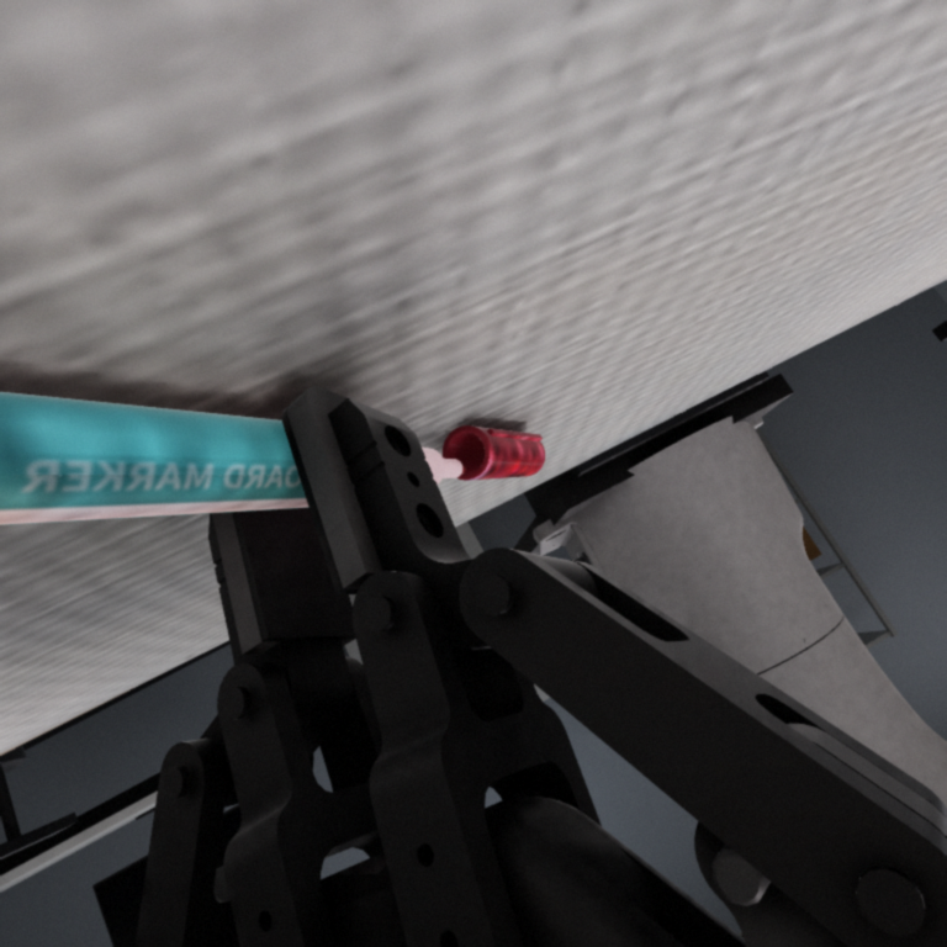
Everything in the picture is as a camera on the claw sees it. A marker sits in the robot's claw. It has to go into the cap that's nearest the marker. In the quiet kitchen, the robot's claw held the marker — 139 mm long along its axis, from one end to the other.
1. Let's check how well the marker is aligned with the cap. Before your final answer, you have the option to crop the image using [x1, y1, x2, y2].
[380, 420, 510, 550]
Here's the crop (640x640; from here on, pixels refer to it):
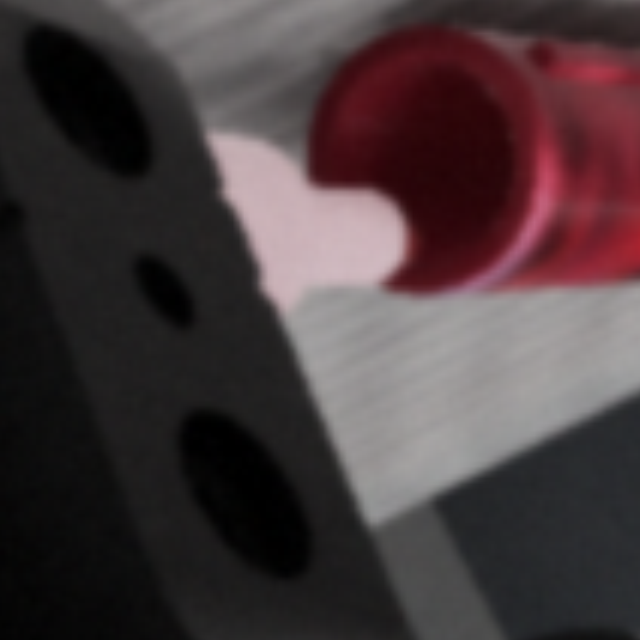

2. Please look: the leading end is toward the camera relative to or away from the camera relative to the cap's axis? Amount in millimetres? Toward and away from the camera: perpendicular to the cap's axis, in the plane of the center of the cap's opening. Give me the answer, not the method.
Toward, 0.3 mm

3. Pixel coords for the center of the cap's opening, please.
[420, 160]

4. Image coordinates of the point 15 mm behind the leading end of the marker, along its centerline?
[274, 235]

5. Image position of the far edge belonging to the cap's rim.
[331, 159]

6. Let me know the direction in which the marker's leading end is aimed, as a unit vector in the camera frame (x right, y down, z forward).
[0.45, 0.00, 0.89]

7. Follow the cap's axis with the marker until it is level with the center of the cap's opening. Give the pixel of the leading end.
[423, 238]

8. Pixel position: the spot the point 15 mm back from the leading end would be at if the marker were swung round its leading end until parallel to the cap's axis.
[275, 239]

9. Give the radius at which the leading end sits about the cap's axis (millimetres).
4.5 mm
